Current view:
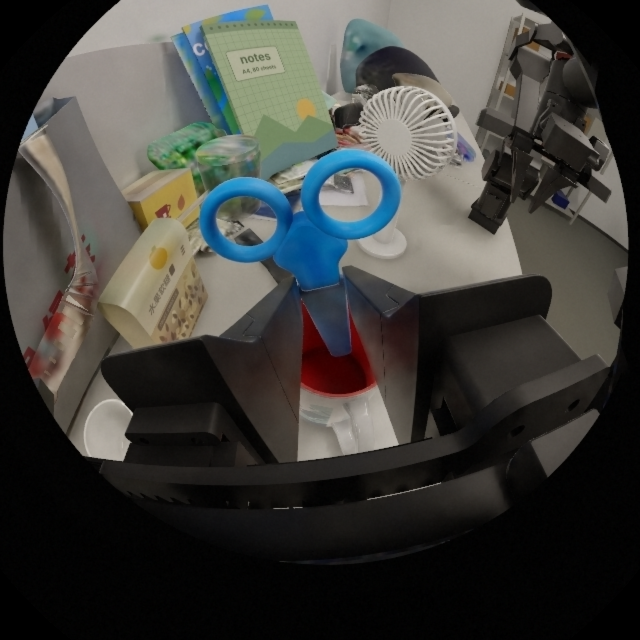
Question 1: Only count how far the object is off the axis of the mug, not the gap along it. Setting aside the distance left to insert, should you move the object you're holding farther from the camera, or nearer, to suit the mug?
Farther
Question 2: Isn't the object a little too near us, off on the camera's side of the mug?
Yes
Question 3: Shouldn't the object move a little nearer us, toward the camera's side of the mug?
No
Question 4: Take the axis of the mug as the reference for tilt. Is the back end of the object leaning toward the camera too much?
Yes
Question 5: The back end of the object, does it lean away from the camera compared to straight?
No
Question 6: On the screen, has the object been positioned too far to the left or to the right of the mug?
It has been positioned too far to the right.
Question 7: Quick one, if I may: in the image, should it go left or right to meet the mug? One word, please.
left
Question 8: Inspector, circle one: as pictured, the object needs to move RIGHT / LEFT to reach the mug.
Left
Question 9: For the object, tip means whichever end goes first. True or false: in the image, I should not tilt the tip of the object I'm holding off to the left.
False
